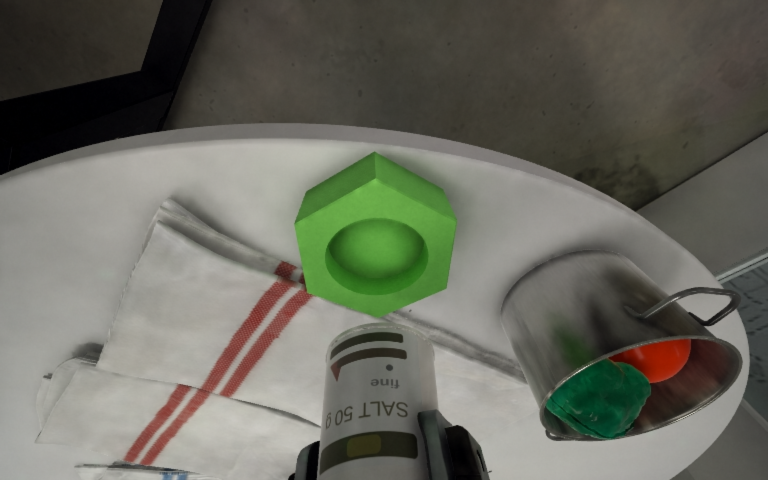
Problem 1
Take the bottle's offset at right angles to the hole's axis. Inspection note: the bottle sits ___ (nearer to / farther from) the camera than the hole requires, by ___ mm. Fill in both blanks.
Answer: Farther from, 27 mm
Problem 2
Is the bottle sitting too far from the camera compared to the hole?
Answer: Yes
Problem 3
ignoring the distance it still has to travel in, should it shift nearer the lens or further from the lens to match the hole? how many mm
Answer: nearer the lens, 27 mm
